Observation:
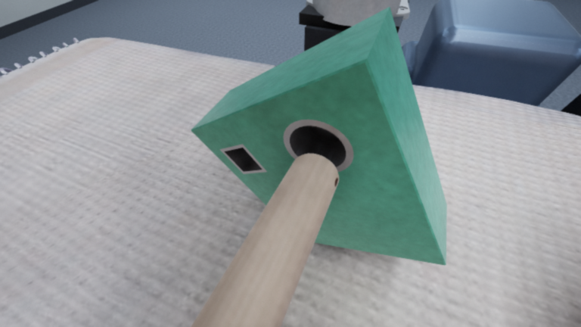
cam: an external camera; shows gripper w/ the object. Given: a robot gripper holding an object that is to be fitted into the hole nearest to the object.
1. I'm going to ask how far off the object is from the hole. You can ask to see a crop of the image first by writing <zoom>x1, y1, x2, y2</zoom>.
<zoom>120, 17, 430, 327</zoom>
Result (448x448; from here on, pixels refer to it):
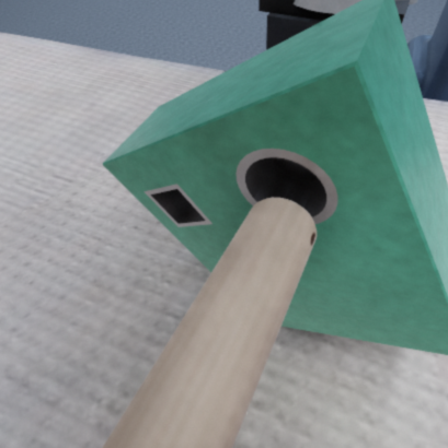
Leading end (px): [285, 220]
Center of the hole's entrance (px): [284, 191]
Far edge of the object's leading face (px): [276, 238]
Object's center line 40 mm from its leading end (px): [203, 382]
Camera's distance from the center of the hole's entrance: 8.3 cm
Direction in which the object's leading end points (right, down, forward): [0.42, -0.66, 0.62]
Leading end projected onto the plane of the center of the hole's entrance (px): [294, 199]
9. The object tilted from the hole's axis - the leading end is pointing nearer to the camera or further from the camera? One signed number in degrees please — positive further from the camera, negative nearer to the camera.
5
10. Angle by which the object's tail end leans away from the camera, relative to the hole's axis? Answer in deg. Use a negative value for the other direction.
-5
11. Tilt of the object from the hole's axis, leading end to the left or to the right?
Right
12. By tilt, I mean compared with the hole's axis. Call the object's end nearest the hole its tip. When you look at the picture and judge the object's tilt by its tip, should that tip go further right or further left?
The tip should go further left.
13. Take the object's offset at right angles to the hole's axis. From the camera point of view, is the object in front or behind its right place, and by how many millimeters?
Behind, 1 mm
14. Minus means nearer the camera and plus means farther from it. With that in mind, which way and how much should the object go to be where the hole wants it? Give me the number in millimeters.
-1 mm
